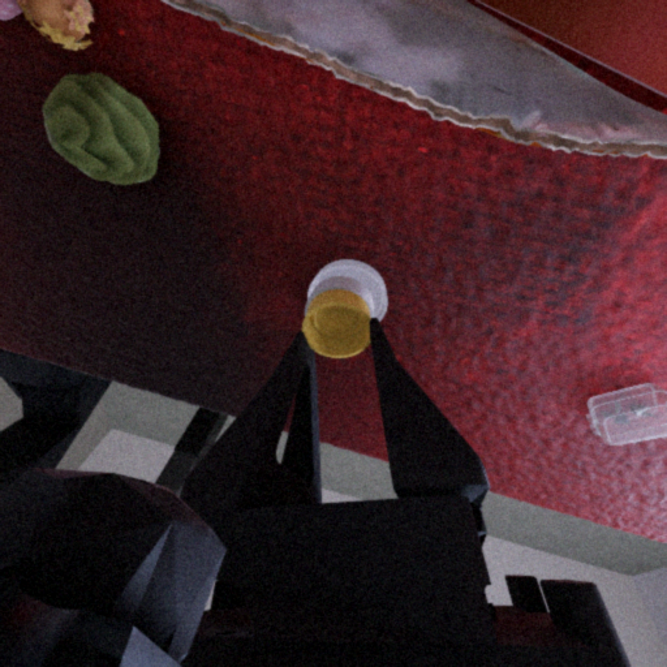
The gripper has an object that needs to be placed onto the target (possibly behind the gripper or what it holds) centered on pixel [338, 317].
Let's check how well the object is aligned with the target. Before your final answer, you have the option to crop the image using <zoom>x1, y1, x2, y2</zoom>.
<zoom>280, 230, 420, 370</zoom>
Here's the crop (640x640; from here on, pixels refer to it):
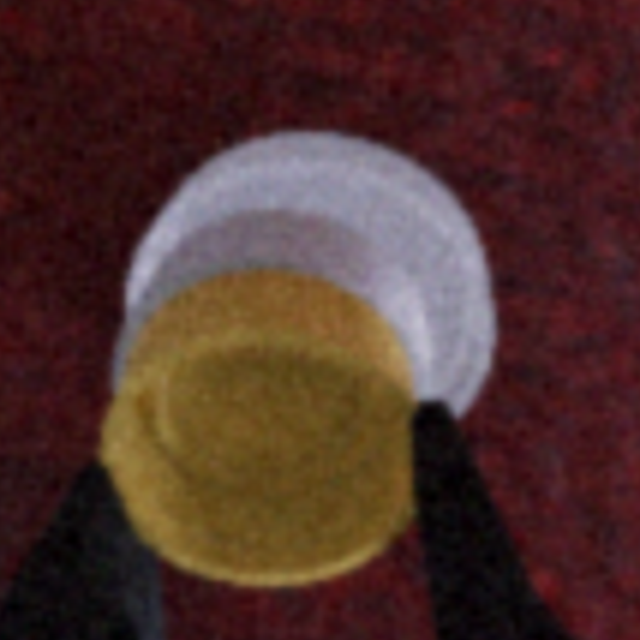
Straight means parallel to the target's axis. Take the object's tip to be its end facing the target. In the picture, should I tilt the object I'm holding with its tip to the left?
No
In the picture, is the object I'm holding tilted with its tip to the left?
Yes
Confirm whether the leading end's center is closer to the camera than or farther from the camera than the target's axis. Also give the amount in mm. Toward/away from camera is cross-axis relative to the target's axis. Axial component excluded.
5 mm closer
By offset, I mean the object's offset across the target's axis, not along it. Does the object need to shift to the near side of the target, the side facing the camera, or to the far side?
far
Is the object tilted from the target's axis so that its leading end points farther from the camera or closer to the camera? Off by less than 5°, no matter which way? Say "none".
none
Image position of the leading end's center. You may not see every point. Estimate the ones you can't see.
(268, 387)
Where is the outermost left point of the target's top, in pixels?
(111, 361)
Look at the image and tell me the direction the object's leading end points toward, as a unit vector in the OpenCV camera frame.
[0.05, -0.64, 0.77]
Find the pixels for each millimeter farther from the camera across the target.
7.4
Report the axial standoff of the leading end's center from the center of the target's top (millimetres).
5
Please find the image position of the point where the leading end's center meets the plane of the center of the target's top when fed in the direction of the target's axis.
(274, 362)
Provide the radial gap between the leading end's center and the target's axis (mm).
5
